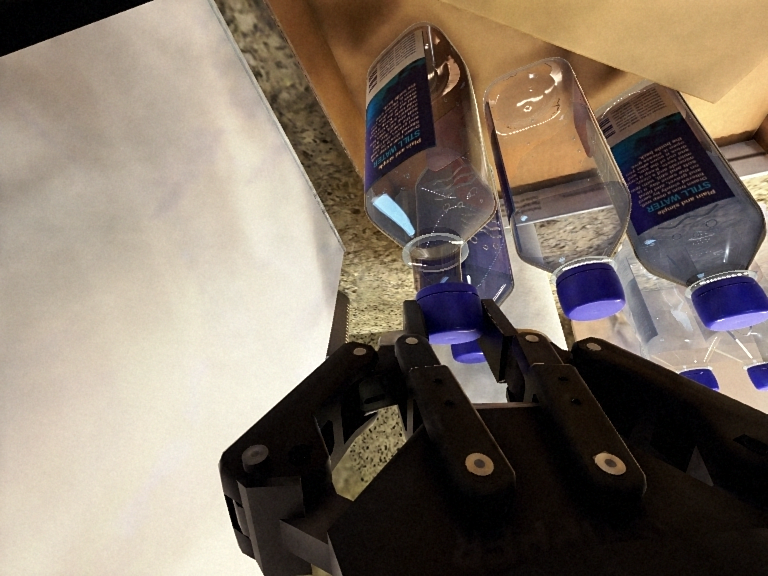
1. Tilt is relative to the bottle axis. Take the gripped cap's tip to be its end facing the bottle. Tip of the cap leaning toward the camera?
Yes

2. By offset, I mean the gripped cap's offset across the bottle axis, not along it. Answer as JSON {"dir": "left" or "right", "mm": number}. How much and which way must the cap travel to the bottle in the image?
{"dir": "left", "mm": 3}
